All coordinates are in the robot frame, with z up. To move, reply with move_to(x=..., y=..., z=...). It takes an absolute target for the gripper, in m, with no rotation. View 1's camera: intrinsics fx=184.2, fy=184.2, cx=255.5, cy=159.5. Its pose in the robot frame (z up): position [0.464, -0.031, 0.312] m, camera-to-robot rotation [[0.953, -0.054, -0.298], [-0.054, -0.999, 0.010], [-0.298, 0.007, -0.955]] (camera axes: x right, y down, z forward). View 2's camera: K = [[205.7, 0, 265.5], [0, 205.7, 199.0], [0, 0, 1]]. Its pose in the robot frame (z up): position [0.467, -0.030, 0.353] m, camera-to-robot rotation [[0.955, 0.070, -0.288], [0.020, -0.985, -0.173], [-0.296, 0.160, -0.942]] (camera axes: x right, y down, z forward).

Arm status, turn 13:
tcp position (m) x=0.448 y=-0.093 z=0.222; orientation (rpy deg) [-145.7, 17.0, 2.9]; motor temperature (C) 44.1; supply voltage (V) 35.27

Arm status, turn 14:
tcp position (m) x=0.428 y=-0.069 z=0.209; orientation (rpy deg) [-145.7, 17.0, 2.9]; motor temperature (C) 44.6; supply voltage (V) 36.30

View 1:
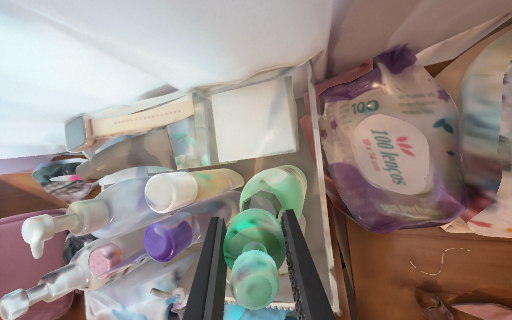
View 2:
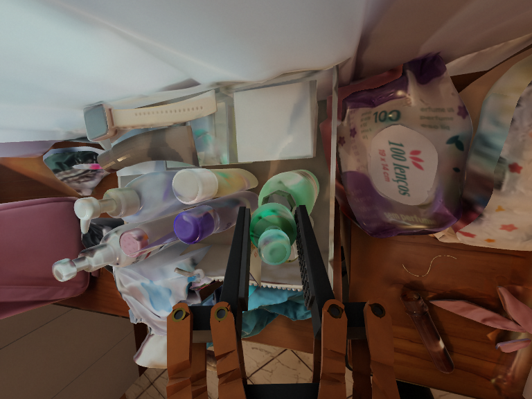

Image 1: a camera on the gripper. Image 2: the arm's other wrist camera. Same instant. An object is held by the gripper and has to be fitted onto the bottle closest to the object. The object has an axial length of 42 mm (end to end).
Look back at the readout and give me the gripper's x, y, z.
x=0.428 y=-0.069 z=0.209
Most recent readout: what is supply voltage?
36.30 V
